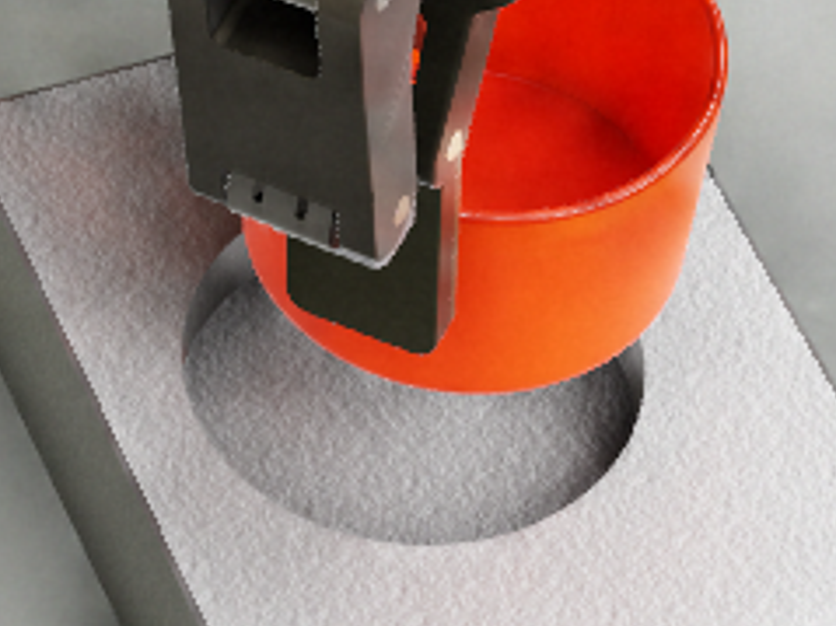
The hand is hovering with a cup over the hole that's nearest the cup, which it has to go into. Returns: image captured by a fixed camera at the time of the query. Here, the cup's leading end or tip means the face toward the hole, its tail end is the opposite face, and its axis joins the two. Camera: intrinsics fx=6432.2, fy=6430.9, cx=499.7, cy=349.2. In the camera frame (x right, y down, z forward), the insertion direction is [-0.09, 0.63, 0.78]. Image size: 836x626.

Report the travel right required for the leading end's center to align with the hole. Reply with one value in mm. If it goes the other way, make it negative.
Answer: -4.6
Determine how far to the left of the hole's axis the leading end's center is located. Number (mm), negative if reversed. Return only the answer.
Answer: -4.6
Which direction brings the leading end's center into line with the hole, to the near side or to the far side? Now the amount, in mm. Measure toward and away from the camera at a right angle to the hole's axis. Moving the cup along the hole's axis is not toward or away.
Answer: near side, 10.7 mm
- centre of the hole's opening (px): (413, 359)
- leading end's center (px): (463, 232)
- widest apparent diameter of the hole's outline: 466 px
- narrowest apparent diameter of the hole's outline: 361 px
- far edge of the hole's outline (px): (435, 183)
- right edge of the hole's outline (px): (644, 387)
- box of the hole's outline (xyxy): [182, 182, 644, 544]
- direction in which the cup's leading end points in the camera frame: [-0.08, 0.64, 0.76]
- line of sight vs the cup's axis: 41°
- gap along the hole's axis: 15.6 mm
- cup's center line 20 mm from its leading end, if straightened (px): (475, 137)
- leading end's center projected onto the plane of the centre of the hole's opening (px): (454, 303)
